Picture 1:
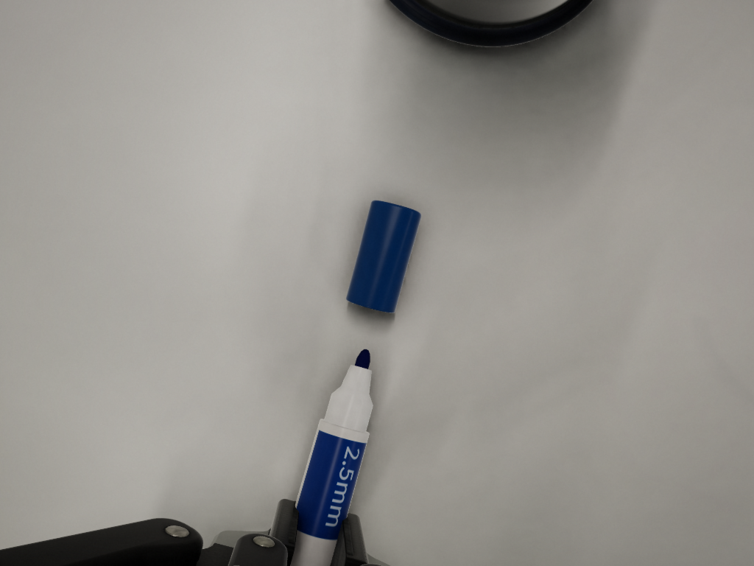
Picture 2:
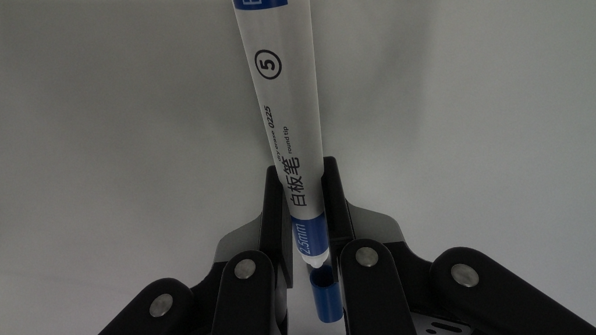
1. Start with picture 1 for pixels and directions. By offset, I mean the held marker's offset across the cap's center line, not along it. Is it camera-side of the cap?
Yes.

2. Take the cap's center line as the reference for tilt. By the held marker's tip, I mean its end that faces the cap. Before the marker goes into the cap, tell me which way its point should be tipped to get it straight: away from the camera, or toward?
Toward

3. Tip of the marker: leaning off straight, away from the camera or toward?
Away

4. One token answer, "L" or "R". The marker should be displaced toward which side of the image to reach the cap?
L

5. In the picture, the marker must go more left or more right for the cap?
More left
